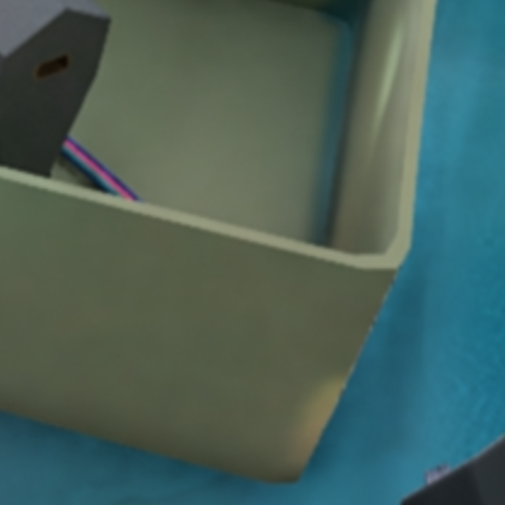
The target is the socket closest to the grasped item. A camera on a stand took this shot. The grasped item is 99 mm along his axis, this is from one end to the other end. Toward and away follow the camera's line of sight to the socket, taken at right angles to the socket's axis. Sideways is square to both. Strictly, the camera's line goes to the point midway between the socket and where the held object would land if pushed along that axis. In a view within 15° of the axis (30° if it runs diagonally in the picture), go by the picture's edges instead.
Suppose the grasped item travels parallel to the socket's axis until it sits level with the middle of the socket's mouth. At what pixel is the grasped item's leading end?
[54, 56]

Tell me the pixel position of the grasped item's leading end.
[436, 466]

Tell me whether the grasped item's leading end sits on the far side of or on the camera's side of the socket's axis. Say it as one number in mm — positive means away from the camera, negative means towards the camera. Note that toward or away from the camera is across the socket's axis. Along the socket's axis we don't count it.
-2.2

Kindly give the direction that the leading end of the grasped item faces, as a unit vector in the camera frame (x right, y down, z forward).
[-0.20, -0.97, -0.12]

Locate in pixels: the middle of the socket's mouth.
[52, 66]

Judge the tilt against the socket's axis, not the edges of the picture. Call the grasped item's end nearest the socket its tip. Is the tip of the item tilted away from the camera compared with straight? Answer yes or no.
no
